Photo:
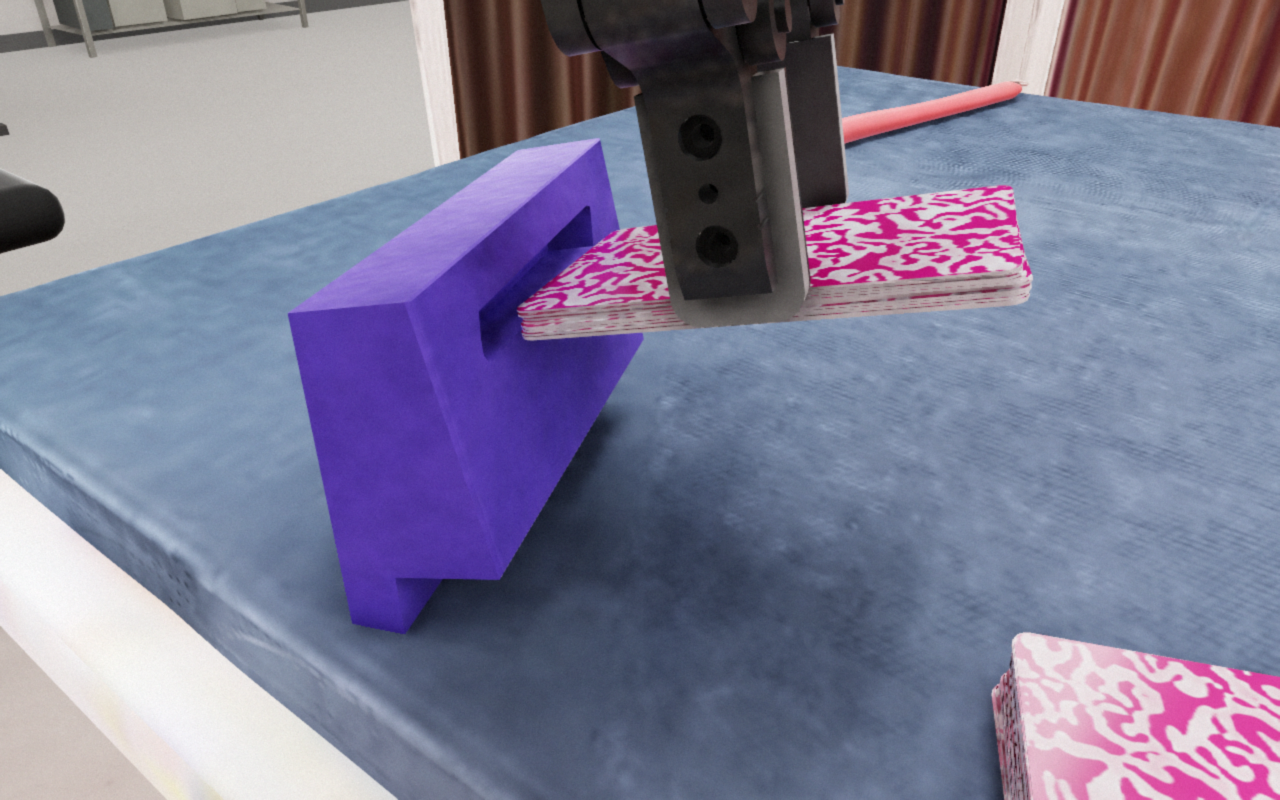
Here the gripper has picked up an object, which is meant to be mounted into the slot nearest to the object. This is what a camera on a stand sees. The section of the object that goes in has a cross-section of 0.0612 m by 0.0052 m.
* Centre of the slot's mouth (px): [544, 273]
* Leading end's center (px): [566, 278]
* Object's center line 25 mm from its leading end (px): [680, 267]
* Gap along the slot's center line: 3.9 mm
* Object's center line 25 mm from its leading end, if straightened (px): [680, 267]
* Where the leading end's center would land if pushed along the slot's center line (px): [550, 280]

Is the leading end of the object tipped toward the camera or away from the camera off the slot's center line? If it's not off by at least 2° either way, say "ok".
ok

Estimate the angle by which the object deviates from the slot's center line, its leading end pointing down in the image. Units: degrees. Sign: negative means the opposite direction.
0

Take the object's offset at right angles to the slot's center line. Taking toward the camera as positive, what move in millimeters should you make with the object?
2.5 mm

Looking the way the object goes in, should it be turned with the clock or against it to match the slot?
Against it

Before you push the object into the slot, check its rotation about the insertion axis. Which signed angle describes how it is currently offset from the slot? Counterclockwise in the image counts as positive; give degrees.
-4°

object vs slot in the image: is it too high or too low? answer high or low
low

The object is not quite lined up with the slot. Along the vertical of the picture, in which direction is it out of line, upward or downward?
Downward
